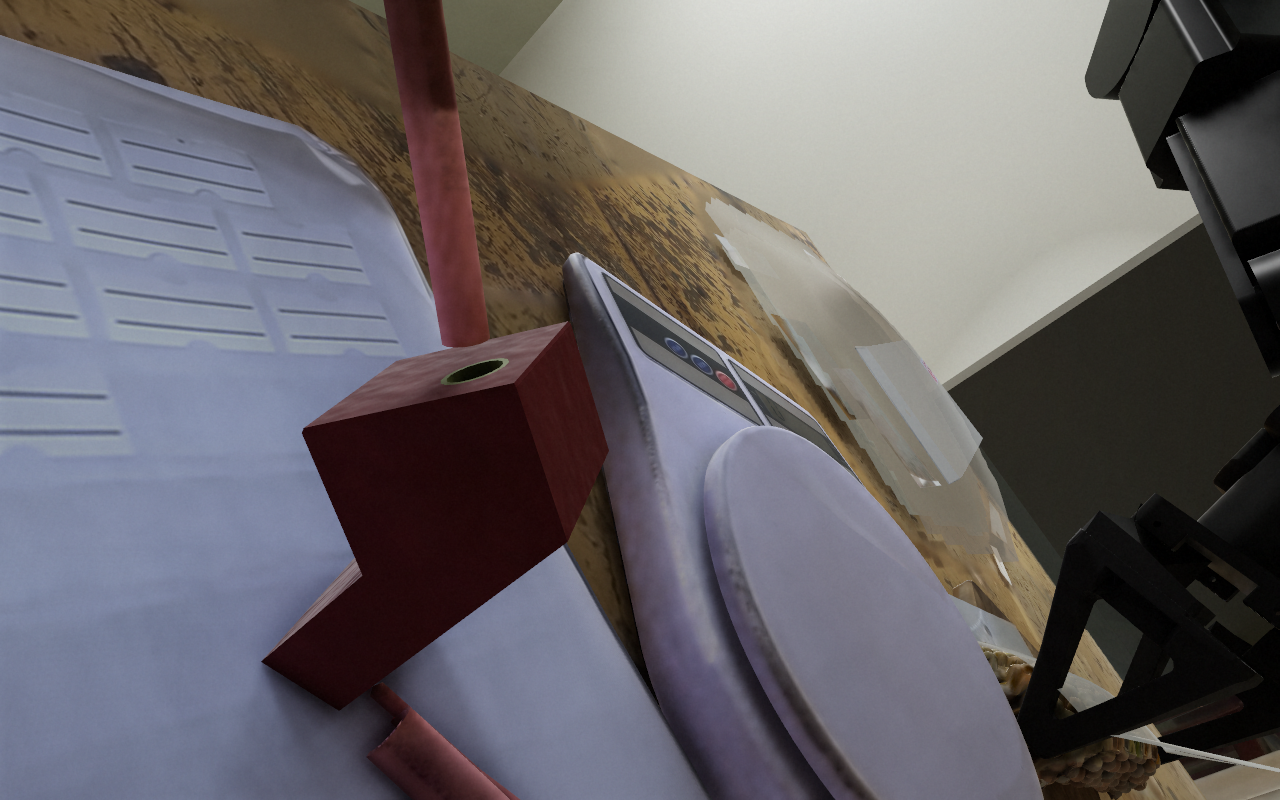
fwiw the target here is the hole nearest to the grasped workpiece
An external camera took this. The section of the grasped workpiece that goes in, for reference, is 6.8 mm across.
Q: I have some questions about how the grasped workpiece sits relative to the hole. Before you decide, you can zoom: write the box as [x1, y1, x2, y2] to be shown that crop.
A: [340, 140, 610, 410]
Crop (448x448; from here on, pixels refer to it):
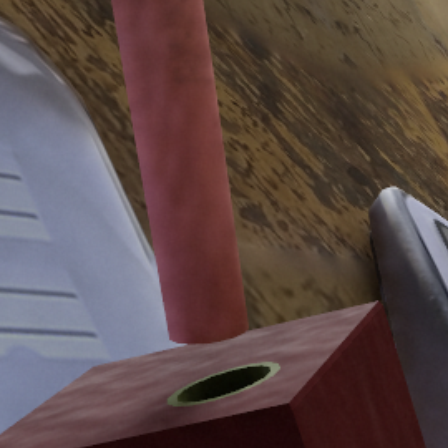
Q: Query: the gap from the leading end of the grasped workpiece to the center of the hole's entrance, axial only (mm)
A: 3
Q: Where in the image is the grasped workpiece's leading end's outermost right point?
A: (250, 337)
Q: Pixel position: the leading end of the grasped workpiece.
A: (210, 343)
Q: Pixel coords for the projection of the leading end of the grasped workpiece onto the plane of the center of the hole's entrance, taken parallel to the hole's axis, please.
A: (222, 375)
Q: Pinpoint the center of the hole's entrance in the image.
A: (223, 383)
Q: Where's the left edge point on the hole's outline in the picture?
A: (175, 399)
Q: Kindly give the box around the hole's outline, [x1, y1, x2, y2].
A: [177, 366, 270, 402]
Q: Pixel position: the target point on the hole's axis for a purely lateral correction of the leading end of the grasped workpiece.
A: (212, 350)
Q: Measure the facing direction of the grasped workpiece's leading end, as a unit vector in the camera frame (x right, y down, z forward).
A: [0.07, 0.93, 0.36]
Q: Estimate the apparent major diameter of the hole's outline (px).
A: 98
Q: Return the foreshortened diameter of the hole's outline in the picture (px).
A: 21
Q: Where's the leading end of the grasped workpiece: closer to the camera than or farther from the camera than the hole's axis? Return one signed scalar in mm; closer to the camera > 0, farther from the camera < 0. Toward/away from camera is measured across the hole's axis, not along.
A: -3
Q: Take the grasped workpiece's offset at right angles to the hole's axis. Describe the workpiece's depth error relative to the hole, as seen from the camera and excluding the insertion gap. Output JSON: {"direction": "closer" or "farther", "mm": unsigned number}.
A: {"direction": "farther", "mm": 3}
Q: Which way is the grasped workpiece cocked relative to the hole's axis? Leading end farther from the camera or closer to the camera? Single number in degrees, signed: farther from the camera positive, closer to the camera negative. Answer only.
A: 5.6
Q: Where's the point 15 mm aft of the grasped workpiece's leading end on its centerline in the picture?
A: (183, 167)
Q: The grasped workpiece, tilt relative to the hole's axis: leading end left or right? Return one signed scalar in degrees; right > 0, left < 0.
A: -9.6
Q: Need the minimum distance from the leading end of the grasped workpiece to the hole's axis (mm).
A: 3
